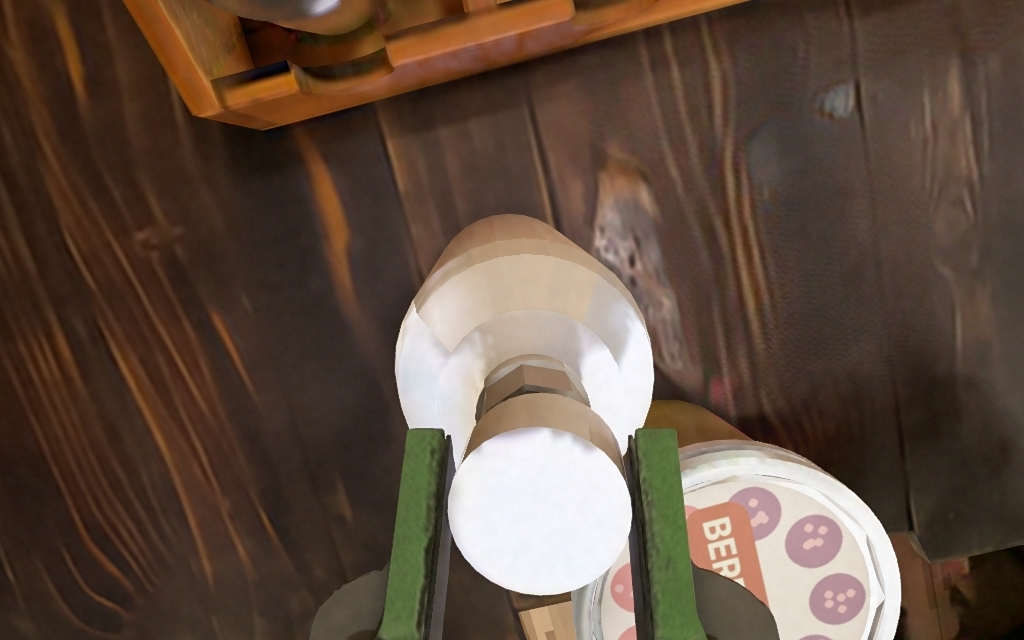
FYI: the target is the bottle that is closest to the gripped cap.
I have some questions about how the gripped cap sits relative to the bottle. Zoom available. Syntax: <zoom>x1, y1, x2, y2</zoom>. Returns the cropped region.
<zoom>450, 340, 690, 580</zoom>
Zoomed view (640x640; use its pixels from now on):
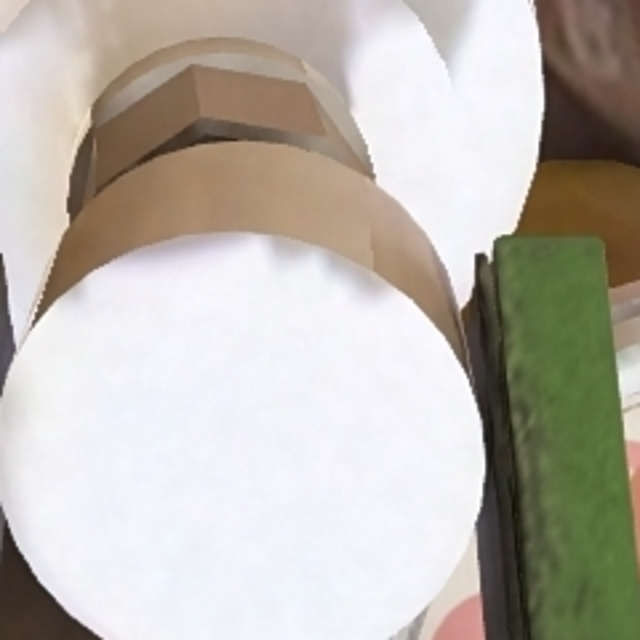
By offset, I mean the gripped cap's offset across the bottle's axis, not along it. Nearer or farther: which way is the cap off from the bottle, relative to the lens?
Farther
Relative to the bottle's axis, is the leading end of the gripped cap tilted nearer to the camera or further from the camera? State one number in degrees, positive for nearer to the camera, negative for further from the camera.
1
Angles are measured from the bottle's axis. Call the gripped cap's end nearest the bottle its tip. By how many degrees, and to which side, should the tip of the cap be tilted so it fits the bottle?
6° to the left
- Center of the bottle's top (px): [235, 272]
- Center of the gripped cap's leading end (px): [246, 344]
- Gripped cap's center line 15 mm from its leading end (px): [238, 438]
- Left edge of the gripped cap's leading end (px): [36, 374]
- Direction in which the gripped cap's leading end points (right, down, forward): [0.08, -0.22, 0.97]
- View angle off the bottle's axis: 21 degrees
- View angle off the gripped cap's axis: 25 degrees
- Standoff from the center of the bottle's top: 13.5 mm
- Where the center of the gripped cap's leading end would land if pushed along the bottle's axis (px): [233, 280]
